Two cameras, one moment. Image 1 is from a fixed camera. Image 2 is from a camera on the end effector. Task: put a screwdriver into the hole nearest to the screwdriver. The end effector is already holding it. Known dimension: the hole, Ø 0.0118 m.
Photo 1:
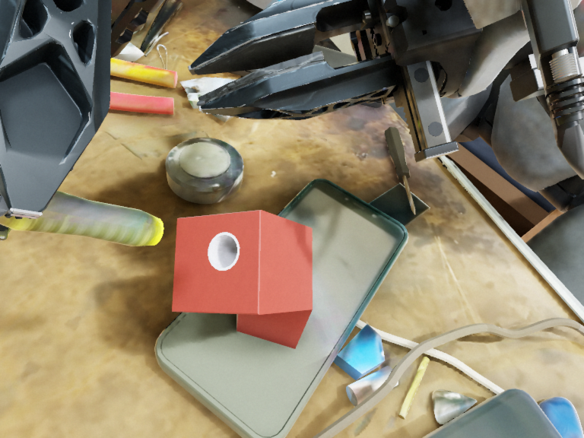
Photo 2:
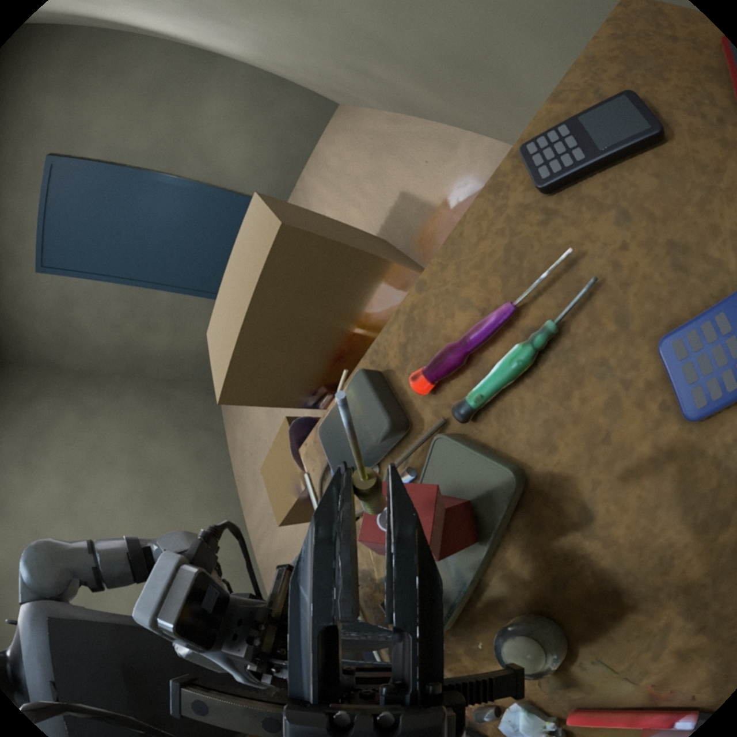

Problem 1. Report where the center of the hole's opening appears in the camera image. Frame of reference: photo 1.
x=223, y=251
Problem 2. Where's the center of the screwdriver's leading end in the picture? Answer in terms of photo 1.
x=155, y=231
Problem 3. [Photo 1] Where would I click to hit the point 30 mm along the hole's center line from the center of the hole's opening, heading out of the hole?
x=161, y=241
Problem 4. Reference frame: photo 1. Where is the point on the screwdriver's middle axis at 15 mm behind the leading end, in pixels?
x=105, y=221
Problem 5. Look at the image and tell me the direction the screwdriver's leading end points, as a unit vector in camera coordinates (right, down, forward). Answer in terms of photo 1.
[0.60, 0.19, 0.78]
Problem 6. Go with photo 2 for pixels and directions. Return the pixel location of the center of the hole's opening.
x=389, y=519
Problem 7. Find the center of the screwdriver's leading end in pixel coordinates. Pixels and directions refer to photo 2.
x=375, y=506
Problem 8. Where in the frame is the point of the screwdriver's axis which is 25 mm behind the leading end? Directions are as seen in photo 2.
x=369, y=490
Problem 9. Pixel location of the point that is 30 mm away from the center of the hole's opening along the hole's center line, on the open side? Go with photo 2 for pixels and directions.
x=374, y=501
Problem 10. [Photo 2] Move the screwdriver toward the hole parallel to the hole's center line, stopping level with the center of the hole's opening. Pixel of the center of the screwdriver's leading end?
x=391, y=524
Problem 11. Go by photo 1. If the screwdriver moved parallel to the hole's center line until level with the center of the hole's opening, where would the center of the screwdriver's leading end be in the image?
x=220, y=243
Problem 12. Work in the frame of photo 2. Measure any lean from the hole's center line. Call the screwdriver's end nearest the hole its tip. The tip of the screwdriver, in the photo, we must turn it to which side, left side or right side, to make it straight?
right
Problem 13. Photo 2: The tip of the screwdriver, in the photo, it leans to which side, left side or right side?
left
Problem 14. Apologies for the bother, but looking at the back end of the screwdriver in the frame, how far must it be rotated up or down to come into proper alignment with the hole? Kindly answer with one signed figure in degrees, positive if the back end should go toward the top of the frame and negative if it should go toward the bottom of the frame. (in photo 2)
+5°
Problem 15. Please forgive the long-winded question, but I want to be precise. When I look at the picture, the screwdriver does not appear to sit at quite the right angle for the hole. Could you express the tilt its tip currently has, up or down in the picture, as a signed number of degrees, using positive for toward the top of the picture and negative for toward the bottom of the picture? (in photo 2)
+5°
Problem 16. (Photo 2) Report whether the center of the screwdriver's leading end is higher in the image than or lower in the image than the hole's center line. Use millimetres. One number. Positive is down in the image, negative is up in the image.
+3.1
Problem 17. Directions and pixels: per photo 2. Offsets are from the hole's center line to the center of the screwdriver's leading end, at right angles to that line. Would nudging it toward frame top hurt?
No
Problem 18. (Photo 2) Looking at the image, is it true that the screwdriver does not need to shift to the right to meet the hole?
Yes
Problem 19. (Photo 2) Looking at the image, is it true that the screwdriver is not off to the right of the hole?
No
